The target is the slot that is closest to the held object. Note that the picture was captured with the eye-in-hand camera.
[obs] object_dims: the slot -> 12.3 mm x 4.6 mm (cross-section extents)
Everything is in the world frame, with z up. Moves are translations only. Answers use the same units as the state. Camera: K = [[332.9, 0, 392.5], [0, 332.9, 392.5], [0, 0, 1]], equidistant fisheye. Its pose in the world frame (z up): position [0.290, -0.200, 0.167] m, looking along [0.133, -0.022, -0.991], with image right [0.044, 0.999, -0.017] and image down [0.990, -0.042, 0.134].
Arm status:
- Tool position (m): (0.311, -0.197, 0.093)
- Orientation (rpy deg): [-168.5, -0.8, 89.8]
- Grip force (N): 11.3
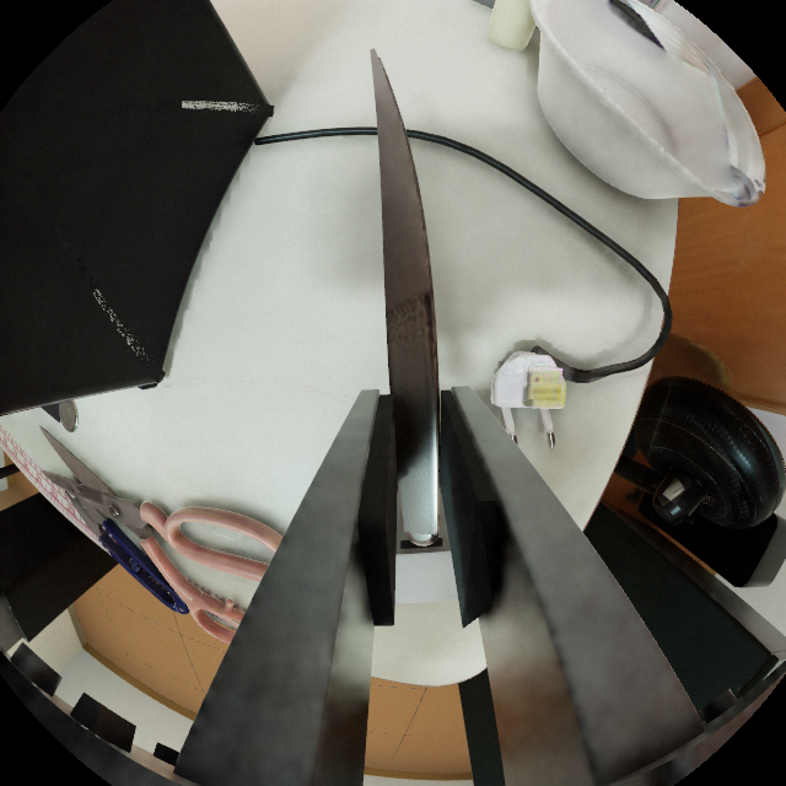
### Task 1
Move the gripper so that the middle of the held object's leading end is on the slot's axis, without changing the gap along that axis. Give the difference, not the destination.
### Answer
(0.000, 0.000, -0.005)
